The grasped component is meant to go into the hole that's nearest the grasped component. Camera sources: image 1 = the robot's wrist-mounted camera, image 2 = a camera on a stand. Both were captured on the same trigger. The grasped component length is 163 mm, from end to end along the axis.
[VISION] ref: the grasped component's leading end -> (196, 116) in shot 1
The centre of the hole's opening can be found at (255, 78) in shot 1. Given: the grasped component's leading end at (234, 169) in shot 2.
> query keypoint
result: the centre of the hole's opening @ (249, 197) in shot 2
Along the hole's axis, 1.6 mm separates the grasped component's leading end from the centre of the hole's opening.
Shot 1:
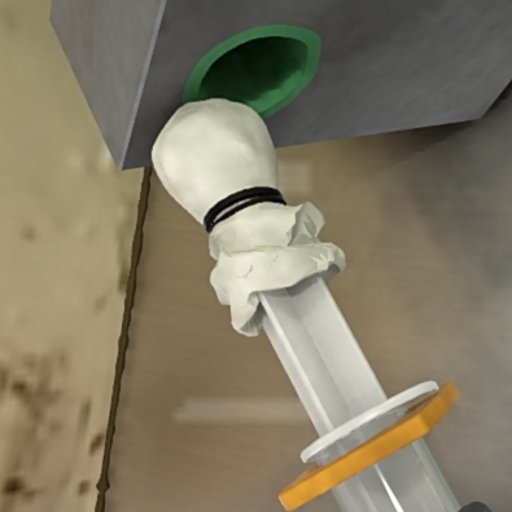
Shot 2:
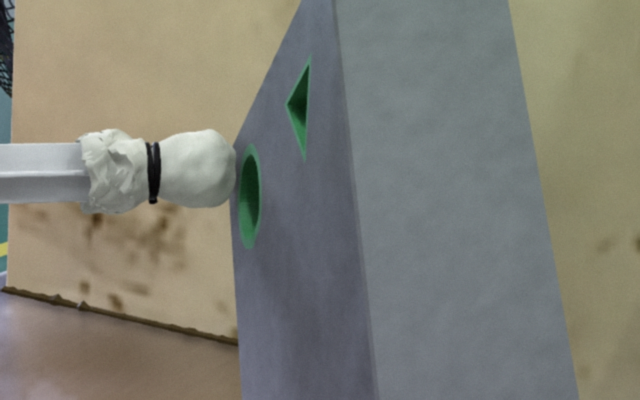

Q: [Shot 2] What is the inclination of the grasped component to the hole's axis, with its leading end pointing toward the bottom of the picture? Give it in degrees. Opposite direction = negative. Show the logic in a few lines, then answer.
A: Leading end at (234, 169)
50 mm back along its center line: (21, 174)
If it were straight, that would be at (21, 163)
The difference has a component of 11.5 px toward the bottom of the picture
At about 4.34 px/mm, that's 11.5 / 4.34 = 2.6 mm
Its tail end leans asin(2.6 / 50) = 3° that way, so its leading end points toward the top of the picture
So: -3

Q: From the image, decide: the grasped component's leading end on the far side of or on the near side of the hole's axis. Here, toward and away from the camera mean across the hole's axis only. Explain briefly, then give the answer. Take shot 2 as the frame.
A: Shot 2: leading end at (234, 169), hole at (249, 197)
Shot 1: leading end at (196, 116), hole at (255, 78)
Let g be the gap along the axis, d the offset away from shot 2's camera, and s the offset downward in shot 2
s ≈ -6.6 mm
In shot 2 it looks 3.7 mm out along the axis: 0.97 g + 0.22 d = 3.7
In shot 1 it looks -11.8 mm across the axis (right is positive): -0.86 d + 0.5 s = -11.8
Solving: g = 1.6 mm, d = 9.9 mm
So: far side
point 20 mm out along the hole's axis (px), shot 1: (305, 173)
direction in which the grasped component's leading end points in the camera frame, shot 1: [-0.47, -0.86, 0.19]
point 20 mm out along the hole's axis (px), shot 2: (164, 195)
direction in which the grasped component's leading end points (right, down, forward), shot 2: [0.96, -0.03, 0.28]
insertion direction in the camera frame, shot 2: [0.96, 0.02, 0.28]
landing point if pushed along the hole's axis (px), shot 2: (241, 170)
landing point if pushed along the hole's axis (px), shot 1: (192, 108)

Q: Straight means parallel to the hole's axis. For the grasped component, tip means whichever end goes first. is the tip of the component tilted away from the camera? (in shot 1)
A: no

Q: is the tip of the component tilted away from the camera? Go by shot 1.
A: no

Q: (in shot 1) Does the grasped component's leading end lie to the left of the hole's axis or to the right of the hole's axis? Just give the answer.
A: left

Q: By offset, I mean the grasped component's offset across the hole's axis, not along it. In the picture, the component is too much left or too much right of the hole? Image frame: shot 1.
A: Too much left
